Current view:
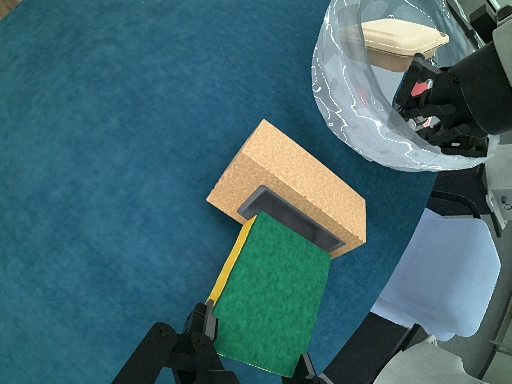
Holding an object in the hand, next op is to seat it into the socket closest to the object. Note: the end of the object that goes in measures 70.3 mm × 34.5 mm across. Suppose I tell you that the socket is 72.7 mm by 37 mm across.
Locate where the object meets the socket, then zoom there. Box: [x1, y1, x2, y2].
[120, 94, 410, 384]
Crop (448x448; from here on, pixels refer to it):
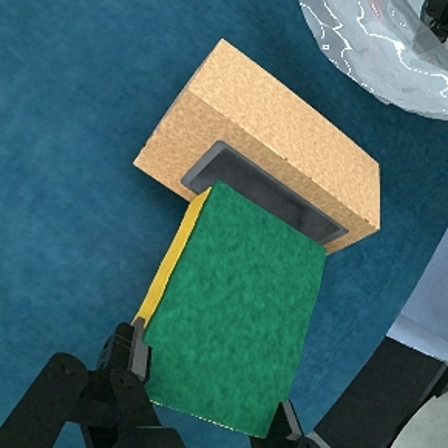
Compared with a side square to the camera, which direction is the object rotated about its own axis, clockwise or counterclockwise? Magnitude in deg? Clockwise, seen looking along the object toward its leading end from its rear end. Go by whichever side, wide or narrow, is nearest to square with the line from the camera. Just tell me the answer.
clockwise, 25 degrees
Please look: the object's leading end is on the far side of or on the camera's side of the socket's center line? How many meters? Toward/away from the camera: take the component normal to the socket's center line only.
far side, 0.0116 m
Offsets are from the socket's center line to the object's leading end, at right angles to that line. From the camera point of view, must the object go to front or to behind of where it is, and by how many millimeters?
To front, 11.6 mm
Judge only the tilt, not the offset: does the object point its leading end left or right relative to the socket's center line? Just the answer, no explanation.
right
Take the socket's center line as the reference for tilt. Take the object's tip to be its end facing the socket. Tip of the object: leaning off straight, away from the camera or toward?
Toward
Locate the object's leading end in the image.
(258, 225)
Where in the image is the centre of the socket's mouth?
(263, 207)
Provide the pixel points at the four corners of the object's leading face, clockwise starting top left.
(189, 201), (219, 176), (328, 247), (288, 262)
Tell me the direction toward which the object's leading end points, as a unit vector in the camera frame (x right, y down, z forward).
[0.35, -0.70, 0.62]
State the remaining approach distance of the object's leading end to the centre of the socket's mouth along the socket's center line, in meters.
0.0027 m
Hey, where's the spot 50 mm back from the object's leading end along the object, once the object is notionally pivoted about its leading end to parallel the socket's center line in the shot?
(232, 311)
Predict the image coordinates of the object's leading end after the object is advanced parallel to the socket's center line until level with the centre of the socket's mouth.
(259, 221)
